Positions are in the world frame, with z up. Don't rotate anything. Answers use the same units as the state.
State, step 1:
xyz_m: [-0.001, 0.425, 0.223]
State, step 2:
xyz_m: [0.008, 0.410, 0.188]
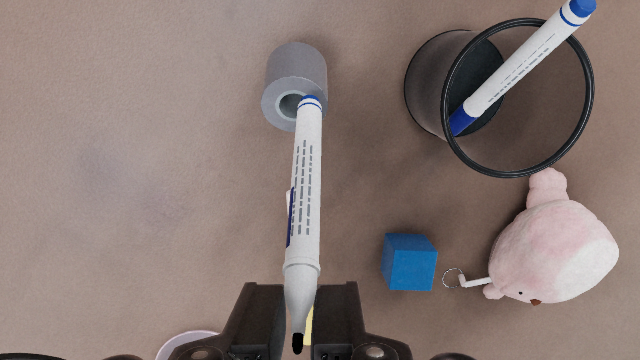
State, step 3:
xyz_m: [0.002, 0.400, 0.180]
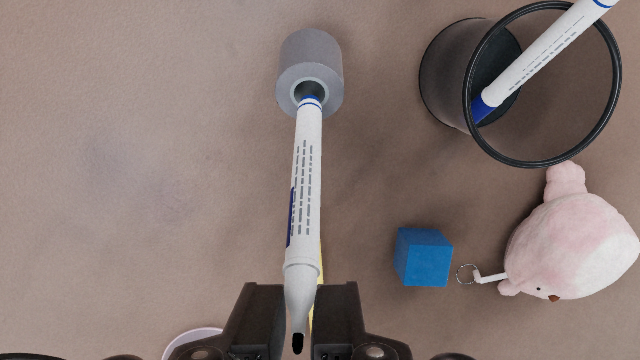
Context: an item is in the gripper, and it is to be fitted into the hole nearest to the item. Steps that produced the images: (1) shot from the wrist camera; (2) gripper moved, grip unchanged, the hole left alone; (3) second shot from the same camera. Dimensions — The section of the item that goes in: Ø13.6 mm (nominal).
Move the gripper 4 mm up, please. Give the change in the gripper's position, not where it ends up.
[0.000, 0.000, 0.004]
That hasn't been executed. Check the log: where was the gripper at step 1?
[-0.001, 0.425, 0.223]
